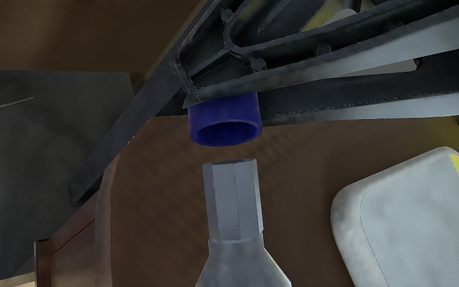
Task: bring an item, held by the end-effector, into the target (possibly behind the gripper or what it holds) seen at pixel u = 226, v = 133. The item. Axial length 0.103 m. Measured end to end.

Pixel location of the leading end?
(229,161)
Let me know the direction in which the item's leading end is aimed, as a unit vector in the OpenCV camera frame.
[-0.11, -0.99, -0.04]
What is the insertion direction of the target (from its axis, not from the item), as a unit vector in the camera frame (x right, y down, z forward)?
[-0.10, -0.94, 0.34]
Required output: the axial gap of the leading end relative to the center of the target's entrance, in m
0.0058 m
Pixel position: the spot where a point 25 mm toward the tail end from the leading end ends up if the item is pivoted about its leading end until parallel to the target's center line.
(240,264)
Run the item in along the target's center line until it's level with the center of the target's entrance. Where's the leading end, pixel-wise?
(227,140)
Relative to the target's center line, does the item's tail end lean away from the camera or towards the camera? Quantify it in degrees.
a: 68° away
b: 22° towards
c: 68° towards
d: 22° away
d
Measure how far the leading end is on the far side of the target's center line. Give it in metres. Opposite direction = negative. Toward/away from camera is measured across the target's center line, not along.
0.0045
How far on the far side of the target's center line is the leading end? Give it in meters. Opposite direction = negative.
0.0045
